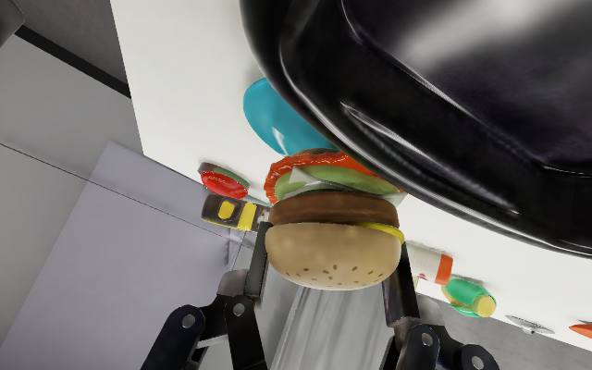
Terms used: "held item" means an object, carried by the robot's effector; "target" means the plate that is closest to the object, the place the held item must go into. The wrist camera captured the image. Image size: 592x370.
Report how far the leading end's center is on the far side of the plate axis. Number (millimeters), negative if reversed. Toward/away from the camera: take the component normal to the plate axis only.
12.9
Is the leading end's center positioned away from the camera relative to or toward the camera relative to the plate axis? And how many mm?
away, 12.9 mm
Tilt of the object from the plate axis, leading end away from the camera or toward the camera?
away
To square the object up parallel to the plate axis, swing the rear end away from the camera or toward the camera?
away
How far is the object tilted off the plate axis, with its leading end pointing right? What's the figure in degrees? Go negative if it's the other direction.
-18
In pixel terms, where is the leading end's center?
(322, 167)
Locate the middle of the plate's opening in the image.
(325, 145)
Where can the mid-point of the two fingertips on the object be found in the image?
(329, 230)
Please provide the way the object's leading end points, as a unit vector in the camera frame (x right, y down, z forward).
[0.07, -0.90, 0.43]
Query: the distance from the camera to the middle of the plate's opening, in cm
14.4 cm
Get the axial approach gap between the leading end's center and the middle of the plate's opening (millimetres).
7.9 mm
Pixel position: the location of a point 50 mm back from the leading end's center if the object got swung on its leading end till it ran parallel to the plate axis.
(289, 248)
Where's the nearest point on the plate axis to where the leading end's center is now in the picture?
(320, 157)
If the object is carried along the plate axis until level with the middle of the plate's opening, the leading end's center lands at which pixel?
(327, 156)
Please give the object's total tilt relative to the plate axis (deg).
20°
